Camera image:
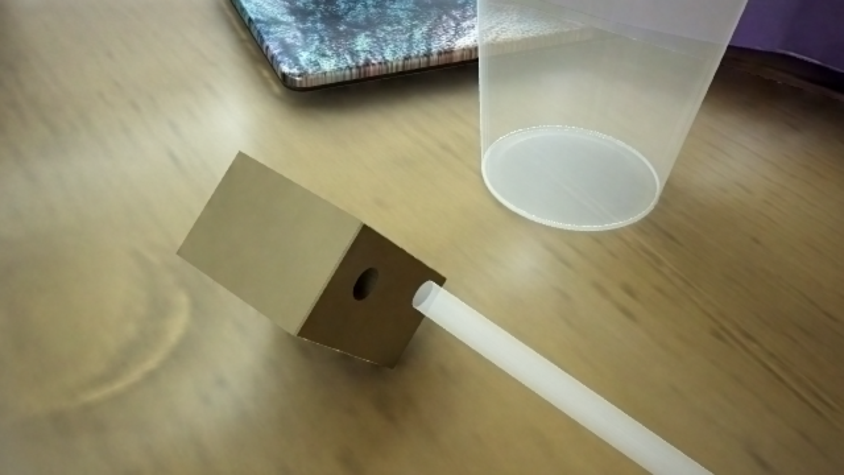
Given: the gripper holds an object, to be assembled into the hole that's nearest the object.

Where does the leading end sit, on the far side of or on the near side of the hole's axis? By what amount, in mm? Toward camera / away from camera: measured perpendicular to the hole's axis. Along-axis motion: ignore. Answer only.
2.7 mm to the near side

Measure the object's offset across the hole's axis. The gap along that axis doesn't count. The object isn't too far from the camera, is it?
No, it isn't.

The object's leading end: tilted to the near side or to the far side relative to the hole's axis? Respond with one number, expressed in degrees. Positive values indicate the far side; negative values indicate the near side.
-3

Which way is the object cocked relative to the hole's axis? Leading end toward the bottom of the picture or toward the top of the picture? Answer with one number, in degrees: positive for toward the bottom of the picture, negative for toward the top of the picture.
-3

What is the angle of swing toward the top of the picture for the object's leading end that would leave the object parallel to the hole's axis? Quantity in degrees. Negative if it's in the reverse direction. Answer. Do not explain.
-3

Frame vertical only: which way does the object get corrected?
Toward the bottom

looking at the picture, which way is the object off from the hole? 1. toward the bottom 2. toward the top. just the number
2
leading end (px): x=422, y=293
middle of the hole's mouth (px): x=365, y=283
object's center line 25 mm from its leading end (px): x=521, y=362
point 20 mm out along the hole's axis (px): x=438, y=328
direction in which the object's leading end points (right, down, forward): [-0.76, -0.50, 0.43]
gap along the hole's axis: 14.2 mm
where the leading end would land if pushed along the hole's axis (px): x=371, y=262
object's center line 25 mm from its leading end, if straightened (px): x=523, y=354
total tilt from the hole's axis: 4 degrees
